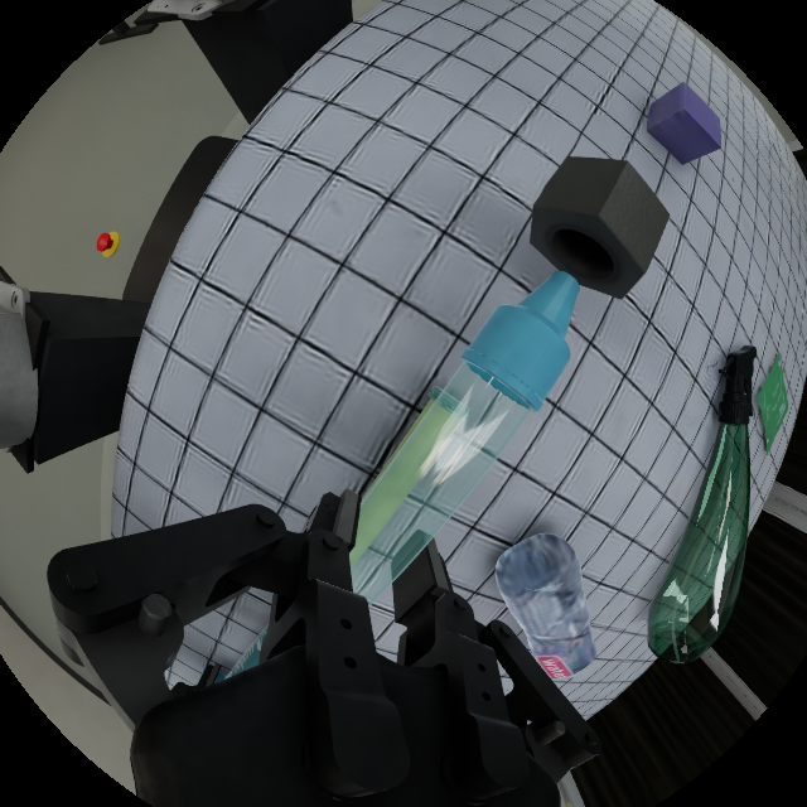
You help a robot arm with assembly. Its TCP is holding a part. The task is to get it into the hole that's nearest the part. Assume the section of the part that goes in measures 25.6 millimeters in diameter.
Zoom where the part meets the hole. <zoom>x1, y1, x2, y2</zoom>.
<zoom>350, 160, 690, 500</zoom>
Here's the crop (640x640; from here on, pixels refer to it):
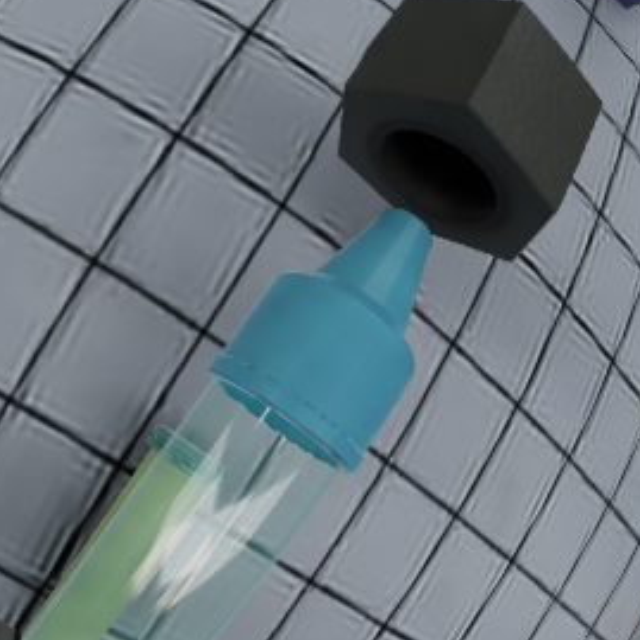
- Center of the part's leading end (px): [409, 225]
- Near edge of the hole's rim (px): [455, 146]
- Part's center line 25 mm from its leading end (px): [345, 324]
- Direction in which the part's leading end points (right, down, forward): [0.57, -0.81, -0.12]
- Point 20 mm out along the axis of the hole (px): [394, 249]
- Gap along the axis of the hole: 14.4 mm
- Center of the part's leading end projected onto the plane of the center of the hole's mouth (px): [439, 174]
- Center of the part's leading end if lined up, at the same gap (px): [407, 228]
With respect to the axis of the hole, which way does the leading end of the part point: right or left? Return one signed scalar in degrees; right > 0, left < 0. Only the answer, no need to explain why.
+1
